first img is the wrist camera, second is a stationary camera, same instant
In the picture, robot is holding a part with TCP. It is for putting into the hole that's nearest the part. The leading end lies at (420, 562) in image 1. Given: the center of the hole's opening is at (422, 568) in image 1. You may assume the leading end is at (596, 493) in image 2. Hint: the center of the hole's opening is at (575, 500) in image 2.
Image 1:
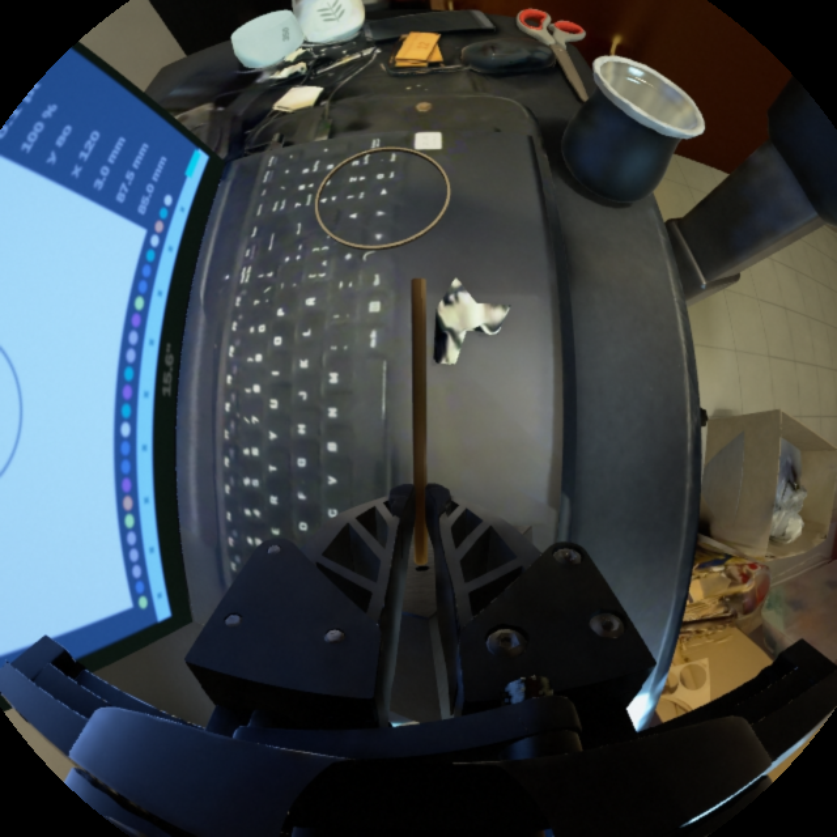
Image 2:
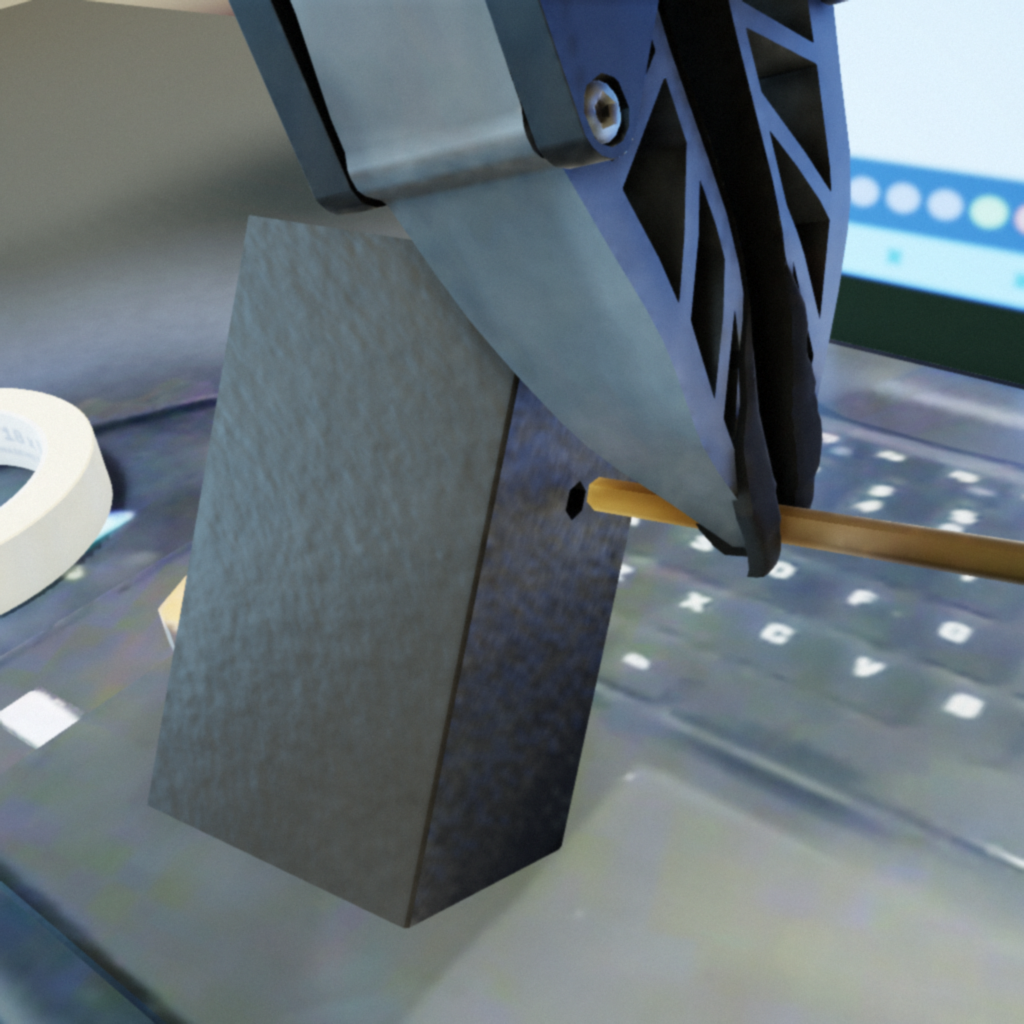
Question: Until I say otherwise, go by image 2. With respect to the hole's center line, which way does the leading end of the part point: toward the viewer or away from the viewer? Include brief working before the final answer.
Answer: If it were straight, the part would be seen about 65° from end-on
It's seen about 54° from end-on
Its back end leans 65 - 54 = 11° toward the viewer, so its leading end points away from the viewer
Answer: Away
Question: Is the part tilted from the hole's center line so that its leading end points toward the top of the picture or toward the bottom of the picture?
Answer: Down
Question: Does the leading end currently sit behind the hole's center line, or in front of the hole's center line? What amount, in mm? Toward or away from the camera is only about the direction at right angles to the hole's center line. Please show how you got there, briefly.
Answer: Image 2: leading end at (596, 493), hole at (575, 500)
Image 1: leading end at (420, 562), hole at (422, 568)
Let g be the gap along the axis, d the offset away from image 2's camera, and s the offset downward in image 2
s ≈ -1.7 mm
In image 2 it looks 2.6 mm out along the axis: 0.9 g + 0.44 d = 2.6
In image 1 it looks -0.3 mm across the axis (right is positive): -0.73 d + 0.69 s = -0.3
Solving: g = 3.5 mm, d = -1.2 mm
Answer: In front, 1.2 mm
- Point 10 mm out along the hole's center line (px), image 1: (419, 543)
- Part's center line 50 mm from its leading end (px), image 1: (419, 427)
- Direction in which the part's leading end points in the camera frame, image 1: [0.01, 0.99, 0.14]
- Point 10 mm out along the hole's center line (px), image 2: (638, 516)
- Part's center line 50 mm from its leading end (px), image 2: (942, 550)
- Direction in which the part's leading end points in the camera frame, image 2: [-0.76, -0.14, 0.64]
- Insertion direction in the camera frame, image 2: [-0.85, -0.23, 0.48]
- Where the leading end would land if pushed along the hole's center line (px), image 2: (575, 488)
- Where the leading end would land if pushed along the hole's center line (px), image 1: (422, 570)
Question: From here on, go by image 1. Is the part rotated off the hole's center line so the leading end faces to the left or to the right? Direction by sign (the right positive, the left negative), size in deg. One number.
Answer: -5
